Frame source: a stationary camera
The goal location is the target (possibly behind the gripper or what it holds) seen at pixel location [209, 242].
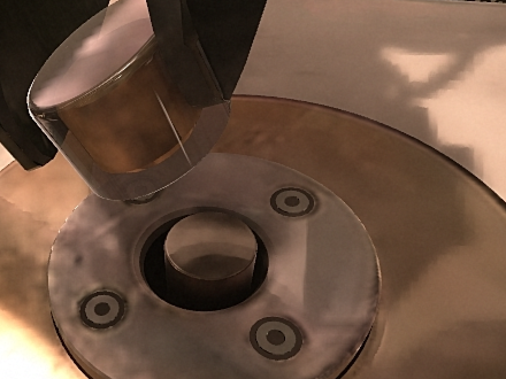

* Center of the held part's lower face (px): (155, 141)
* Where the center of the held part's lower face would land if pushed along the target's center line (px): (163, 256)
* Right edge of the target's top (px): (257, 241)
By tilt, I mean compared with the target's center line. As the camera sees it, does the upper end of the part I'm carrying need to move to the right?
Yes
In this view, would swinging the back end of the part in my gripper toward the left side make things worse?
Yes
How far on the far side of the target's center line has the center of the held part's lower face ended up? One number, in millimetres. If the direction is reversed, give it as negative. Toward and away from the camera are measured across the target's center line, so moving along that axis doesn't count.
-3.4
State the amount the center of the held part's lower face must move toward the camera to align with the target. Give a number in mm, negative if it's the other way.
-3.4
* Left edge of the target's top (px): (163, 243)
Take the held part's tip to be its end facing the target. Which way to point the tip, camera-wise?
Away from the camera.
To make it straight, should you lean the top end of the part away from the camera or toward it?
toward
